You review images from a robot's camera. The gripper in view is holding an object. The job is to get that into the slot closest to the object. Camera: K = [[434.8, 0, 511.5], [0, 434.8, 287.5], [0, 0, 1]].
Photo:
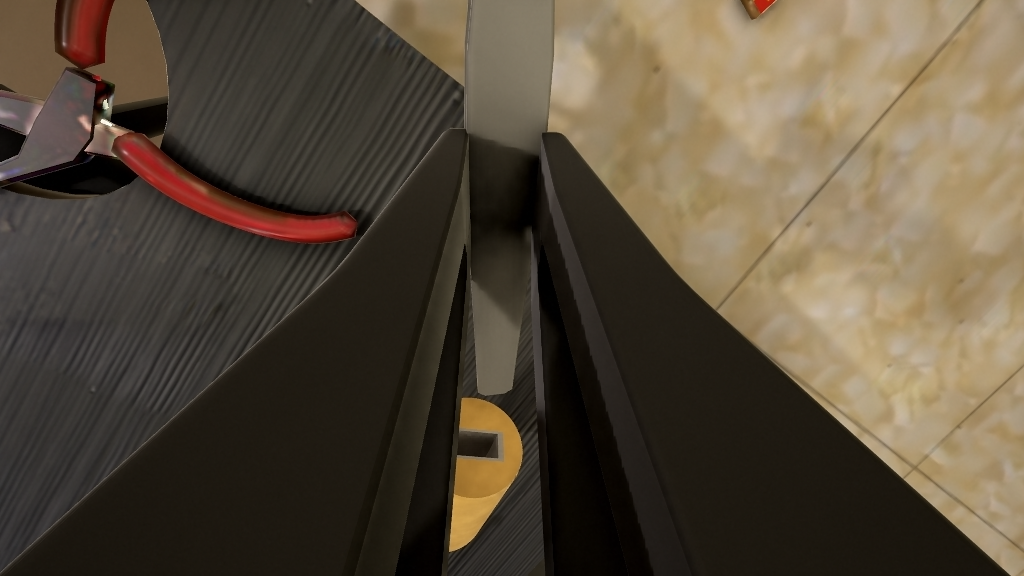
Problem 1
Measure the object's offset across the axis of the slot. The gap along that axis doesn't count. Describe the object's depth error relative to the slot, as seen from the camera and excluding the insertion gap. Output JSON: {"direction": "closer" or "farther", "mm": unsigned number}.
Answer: {"direction": "farther", "mm": 2}
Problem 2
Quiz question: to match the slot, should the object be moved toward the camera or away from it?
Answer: Toward it
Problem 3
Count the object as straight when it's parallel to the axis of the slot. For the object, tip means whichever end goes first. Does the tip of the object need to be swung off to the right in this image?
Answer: No.
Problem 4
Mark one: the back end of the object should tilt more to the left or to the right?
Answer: right
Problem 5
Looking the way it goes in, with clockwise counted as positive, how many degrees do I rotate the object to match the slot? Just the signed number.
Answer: +6.7
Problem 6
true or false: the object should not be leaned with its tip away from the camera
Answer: true
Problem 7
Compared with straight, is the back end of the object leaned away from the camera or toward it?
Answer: Toward the camera
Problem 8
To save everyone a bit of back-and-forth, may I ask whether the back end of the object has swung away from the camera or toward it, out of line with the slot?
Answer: Toward
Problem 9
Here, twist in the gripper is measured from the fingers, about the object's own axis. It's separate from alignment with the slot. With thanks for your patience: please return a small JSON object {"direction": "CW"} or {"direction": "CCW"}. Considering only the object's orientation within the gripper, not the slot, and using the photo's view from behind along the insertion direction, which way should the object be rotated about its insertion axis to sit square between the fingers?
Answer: {"direction": "CW"}
